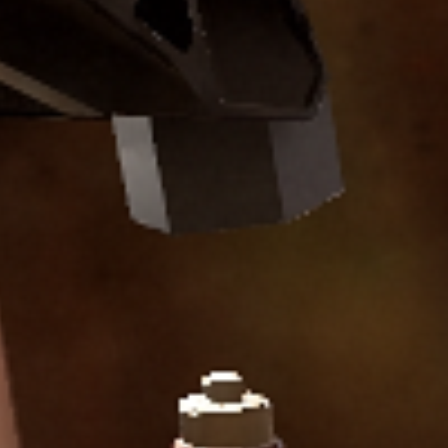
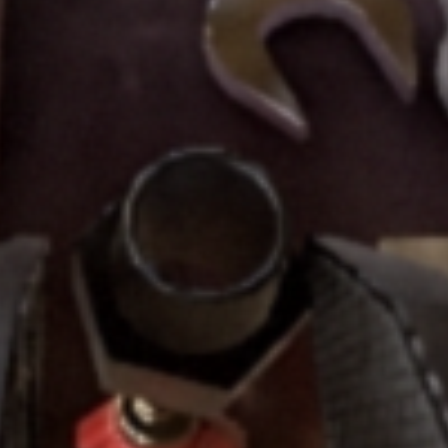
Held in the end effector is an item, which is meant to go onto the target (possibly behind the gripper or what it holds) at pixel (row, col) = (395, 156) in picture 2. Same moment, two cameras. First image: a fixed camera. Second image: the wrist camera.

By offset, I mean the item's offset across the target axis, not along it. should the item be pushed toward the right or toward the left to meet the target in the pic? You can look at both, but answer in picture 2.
toward the left
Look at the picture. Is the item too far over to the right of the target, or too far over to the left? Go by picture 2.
right
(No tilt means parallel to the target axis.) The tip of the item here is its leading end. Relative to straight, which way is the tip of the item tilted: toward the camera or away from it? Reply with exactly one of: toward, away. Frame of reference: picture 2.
away
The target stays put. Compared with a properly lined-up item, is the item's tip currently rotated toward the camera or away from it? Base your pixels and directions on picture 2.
The tip is rotated 9.7° away from the camera.
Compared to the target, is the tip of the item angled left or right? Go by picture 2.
Left.
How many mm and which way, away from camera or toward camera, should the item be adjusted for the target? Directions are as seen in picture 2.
1.6 mm toward the camera.
